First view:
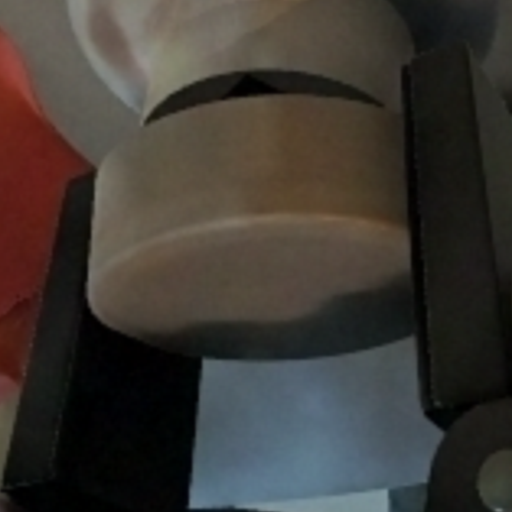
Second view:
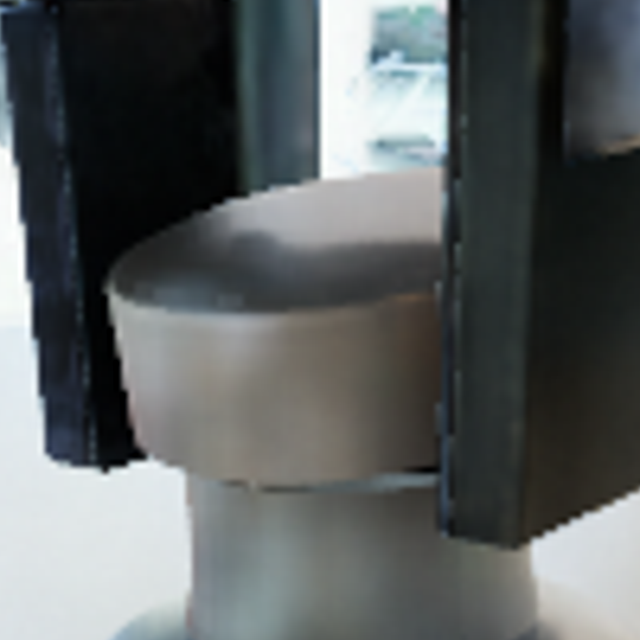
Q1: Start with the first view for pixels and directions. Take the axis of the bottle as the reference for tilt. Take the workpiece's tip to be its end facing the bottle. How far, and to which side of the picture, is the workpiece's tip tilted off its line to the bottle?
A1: 5° to the left

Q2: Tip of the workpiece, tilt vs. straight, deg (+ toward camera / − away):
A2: 7°

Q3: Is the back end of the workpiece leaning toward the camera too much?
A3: No
